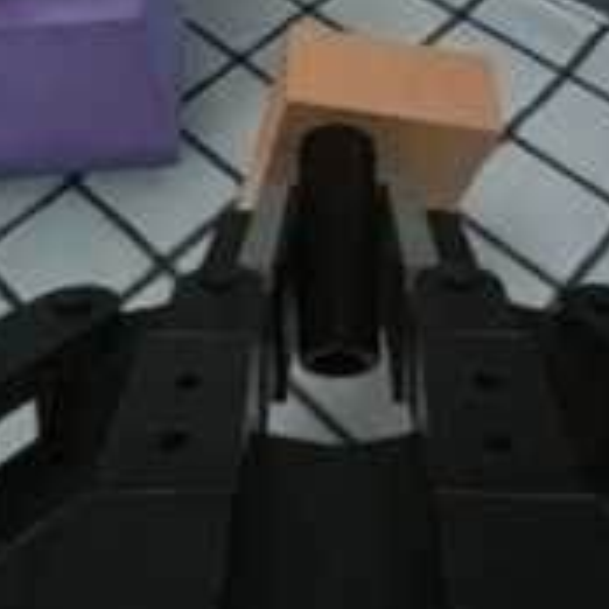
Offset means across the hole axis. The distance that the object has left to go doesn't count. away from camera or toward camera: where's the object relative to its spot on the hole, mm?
toward camera, 6.0 mm

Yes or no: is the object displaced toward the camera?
Yes

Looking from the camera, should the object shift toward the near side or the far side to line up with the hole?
Far side
